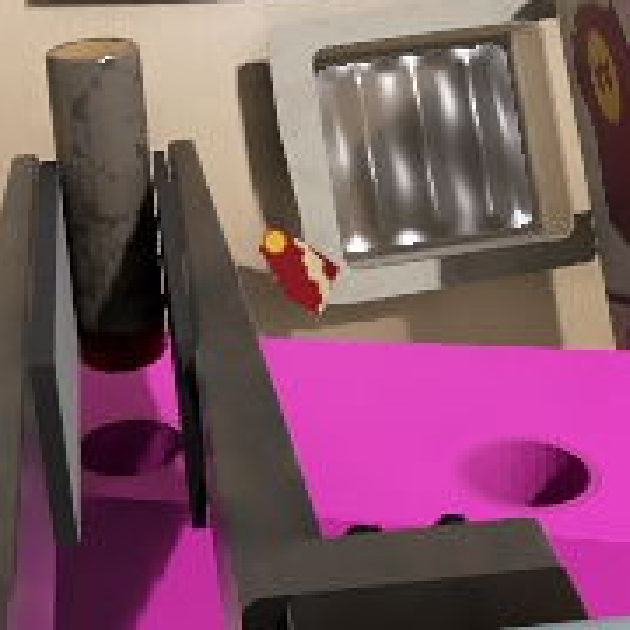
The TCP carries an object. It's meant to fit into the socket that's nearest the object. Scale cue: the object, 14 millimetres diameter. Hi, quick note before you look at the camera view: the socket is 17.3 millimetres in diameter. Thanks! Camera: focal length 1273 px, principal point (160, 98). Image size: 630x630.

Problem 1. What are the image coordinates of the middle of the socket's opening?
(129, 447)
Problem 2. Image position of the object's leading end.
(123, 359)
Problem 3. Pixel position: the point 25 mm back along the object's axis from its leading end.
(108, 210)
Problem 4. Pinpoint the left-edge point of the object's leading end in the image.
(80, 364)
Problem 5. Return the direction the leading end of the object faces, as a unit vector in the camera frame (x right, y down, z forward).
[0.08, 0.96, 0.27]
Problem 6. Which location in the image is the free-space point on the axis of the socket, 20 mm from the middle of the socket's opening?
(115, 330)
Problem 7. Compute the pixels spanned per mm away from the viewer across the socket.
3.2
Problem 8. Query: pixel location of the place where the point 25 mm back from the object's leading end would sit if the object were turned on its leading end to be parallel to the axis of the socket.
(106, 209)
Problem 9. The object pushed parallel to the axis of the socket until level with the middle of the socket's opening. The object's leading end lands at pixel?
(132, 440)
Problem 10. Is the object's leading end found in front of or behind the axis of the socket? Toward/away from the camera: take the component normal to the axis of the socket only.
Behind
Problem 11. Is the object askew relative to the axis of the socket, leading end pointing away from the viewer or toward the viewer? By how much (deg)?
2° away
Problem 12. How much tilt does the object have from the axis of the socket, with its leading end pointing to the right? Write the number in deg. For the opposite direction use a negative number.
-1
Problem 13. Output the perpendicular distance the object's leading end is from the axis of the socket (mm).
2.1
